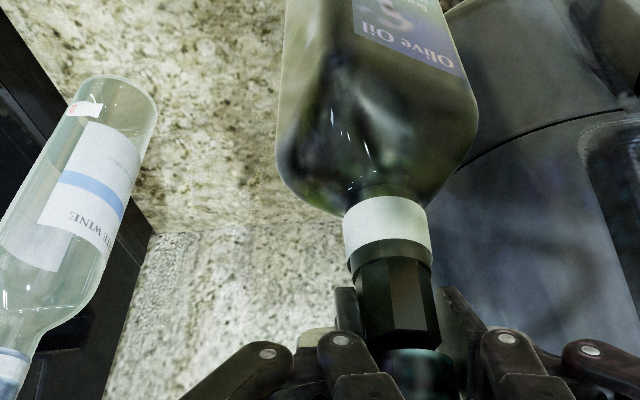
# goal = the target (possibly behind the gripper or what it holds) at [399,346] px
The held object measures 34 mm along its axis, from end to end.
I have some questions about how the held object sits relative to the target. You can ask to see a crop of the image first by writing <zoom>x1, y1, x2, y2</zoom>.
<zoom>320, 240, 480, 400</zoom>
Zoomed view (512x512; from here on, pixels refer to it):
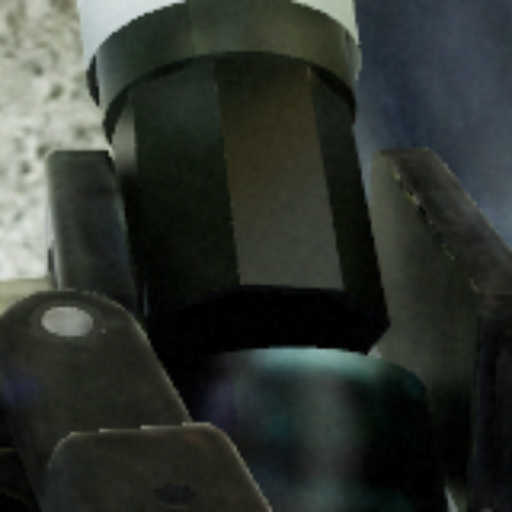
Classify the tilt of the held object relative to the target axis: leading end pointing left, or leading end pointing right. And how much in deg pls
0°
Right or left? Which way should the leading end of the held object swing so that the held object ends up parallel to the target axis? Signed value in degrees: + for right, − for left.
0
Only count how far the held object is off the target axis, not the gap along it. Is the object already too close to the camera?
No
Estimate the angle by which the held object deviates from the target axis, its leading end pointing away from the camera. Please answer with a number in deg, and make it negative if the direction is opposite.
-1
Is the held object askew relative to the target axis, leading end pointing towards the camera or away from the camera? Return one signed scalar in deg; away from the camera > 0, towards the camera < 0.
-1
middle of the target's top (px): (255, 340)
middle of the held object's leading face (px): (268, 407)
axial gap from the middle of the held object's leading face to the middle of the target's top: 4.6 mm
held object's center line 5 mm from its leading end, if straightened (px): (274, 458)
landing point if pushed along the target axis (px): (262, 363)
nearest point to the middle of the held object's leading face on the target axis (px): (260, 386)
